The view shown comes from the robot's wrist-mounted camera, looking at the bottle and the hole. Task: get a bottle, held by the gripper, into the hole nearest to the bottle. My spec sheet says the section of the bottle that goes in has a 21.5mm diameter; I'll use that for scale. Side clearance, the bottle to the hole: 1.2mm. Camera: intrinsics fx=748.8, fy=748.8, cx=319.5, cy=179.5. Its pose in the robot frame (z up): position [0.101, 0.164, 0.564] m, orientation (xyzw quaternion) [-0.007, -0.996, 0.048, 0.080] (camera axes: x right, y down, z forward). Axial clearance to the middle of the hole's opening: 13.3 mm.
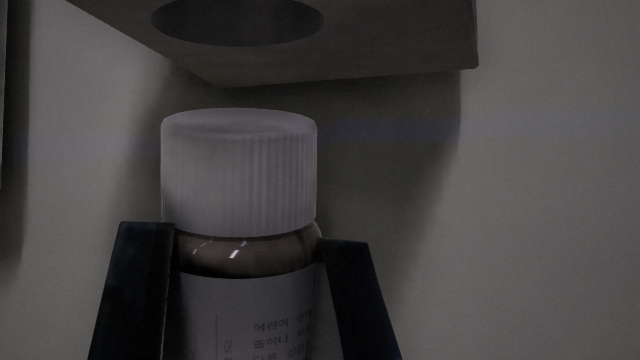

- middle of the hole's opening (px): x=238, y=23
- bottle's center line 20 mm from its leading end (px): x=239, y=257
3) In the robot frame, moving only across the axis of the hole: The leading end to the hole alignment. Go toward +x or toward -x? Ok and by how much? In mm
0.0 mm
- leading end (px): x=239, y=118
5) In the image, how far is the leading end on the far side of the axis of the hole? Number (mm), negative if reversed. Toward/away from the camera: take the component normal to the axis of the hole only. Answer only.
0.1
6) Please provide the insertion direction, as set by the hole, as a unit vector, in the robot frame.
[0.00, -1.00, 0.00]
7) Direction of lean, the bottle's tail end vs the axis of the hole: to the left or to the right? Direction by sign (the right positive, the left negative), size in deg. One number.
-1
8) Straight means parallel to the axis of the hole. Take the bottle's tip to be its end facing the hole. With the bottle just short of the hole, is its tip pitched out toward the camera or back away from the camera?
Out toward the camera
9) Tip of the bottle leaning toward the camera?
Yes
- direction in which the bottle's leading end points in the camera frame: [0.03, -0.97, -0.25]
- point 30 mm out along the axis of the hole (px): x=241, y=241
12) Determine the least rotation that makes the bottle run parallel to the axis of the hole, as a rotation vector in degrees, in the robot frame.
[20, 0, 0]
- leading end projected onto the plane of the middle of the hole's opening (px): x=238, y=23
